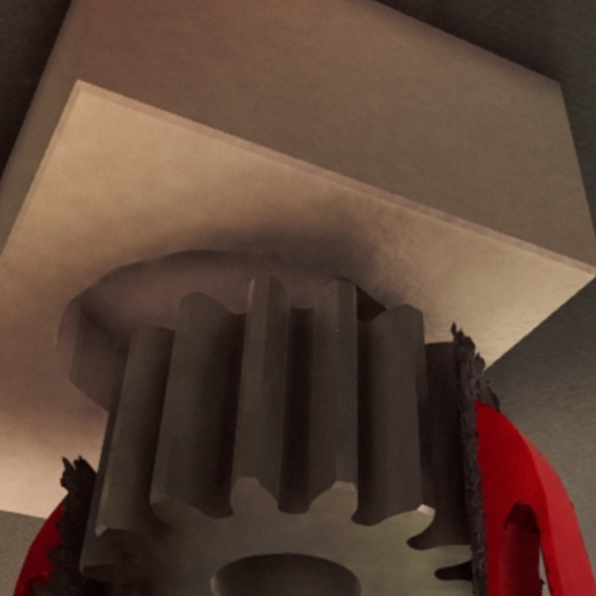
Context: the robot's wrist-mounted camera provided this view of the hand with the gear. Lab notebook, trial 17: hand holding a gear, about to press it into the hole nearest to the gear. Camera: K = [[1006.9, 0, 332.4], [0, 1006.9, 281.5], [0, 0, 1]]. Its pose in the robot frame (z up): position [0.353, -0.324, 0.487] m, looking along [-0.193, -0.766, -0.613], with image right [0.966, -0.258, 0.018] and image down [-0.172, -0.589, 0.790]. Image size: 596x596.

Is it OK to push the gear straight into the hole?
No. Swing the gear's tail end 2 deg right and 5 deg to the far side, pivoting on its leading end. Shift the gear 8.1 mm left and 4.4 mm to the far side. Then push it straight in.

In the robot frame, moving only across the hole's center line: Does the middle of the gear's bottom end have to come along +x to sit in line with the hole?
No

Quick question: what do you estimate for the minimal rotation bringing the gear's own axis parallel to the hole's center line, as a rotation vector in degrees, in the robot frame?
[5, 0, 0]

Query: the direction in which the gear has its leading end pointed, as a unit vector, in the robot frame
[0.01, -0.09, -1.00]
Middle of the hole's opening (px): (231, 358)
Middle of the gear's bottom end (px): (295, 393)
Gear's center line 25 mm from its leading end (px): (286, 588)
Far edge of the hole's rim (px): (232, 442)
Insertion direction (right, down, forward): [-0.02, -0.79, 0.61]
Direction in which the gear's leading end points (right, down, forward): [0.01, -0.73, 0.68]

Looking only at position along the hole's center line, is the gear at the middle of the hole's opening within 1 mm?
No
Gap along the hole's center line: 7.7 mm
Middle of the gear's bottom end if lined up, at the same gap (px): (228, 410)
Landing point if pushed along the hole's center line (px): (295, 341)
